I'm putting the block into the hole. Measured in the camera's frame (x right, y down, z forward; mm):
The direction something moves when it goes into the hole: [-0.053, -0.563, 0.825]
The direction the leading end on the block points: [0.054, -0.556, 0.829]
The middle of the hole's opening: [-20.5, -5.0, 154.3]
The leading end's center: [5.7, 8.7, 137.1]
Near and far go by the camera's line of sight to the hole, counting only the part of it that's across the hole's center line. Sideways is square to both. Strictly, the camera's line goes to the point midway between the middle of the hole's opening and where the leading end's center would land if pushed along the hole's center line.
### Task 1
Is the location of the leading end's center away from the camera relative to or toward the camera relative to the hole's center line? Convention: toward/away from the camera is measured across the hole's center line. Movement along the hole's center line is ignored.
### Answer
away
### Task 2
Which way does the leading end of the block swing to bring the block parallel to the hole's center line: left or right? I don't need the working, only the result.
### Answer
left
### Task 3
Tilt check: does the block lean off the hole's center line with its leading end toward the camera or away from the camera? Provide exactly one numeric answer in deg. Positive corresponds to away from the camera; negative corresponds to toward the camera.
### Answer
0
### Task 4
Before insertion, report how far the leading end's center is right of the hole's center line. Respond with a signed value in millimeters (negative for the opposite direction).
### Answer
25.0
